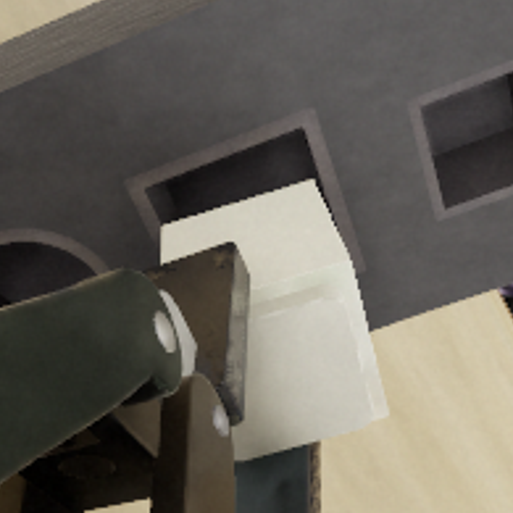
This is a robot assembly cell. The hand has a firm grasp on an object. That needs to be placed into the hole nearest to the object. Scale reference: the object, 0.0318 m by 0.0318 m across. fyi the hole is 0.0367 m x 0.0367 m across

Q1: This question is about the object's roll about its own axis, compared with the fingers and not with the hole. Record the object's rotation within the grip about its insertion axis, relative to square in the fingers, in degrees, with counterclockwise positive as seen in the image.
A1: -5.4°
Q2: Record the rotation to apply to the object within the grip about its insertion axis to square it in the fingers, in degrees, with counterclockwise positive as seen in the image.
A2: +5.4°
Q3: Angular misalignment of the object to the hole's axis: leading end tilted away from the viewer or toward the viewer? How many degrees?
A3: away, 5.8 deg
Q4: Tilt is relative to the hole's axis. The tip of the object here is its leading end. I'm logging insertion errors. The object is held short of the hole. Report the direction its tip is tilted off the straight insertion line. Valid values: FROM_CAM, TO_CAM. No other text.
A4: FROM_CAM
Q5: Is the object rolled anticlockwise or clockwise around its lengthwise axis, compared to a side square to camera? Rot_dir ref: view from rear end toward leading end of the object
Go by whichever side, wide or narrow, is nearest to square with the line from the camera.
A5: anticlockwise
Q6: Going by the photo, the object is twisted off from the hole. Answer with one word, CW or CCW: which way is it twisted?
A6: CW
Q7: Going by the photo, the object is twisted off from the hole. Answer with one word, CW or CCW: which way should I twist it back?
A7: CCW
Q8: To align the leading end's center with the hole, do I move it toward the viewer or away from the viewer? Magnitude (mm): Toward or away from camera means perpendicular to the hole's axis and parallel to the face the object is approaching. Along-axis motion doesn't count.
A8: toward, 0.5 mm
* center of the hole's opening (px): (250, 227)
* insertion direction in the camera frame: [-0.06, -0.58, 0.82]
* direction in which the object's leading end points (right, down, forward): [-0.05, -0.49, 0.87]
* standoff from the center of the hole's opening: 17.7 mm
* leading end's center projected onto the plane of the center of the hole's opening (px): (249, 229)
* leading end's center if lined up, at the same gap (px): (258, 268)
